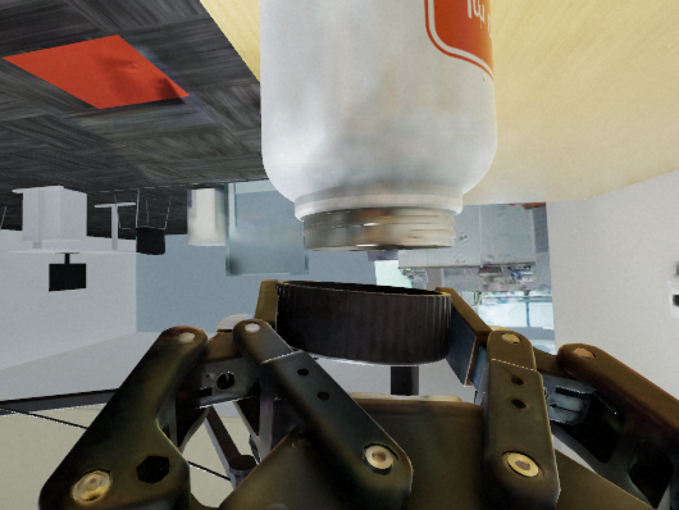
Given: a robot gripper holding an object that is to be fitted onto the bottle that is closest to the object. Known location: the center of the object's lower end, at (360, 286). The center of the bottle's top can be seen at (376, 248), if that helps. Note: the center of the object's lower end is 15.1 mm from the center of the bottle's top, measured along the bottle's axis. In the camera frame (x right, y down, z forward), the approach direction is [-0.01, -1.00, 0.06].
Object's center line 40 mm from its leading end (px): (354, 388)
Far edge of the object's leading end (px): (361, 283)
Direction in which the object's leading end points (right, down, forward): [0.07, -1.00, 0.05]
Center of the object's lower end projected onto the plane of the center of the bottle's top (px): (359, 248)
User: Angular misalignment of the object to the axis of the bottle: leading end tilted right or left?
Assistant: Right
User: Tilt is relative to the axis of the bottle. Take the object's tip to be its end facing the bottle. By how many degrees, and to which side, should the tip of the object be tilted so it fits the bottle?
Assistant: 4° to the left
